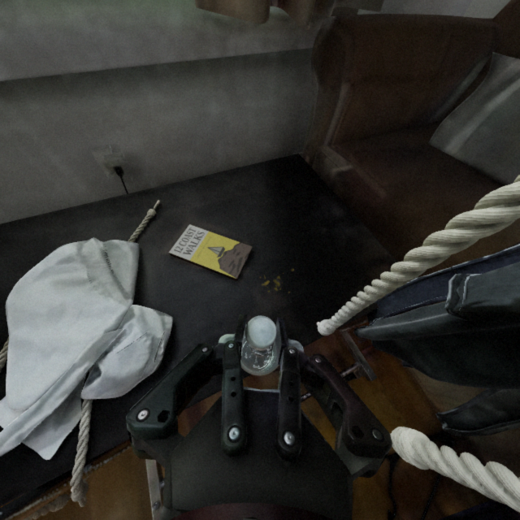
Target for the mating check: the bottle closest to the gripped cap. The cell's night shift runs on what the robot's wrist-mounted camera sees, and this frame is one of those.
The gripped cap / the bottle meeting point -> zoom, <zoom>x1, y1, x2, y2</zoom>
<zoom>220, 300, 320, 400</zoom>
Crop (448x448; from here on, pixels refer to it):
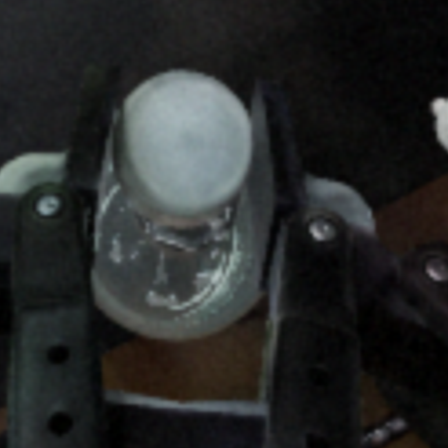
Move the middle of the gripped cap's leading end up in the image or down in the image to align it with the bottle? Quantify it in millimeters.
Down, 6.1 mm
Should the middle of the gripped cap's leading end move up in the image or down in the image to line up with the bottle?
Down
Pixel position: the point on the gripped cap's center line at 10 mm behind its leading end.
(183, 141)
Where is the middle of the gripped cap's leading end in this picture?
(180, 153)
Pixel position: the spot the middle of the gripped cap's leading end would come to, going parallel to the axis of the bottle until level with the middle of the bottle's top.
(179, 155)
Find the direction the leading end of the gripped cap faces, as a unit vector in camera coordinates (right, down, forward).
[-0.06, 0.58, 0.81]
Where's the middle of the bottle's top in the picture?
(188, 186)
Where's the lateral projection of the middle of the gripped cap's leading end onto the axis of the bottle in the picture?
(189, 184)
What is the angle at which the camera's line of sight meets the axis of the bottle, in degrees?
7 degrees
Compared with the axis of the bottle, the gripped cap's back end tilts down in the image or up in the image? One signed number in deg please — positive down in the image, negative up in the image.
-6
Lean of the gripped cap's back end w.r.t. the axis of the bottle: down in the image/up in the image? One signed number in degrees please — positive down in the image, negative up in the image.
-6
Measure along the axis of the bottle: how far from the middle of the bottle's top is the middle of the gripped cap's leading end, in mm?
Can't tell exactly when looking along the axis: probably 0 to 17 mm. A side view would settle it.
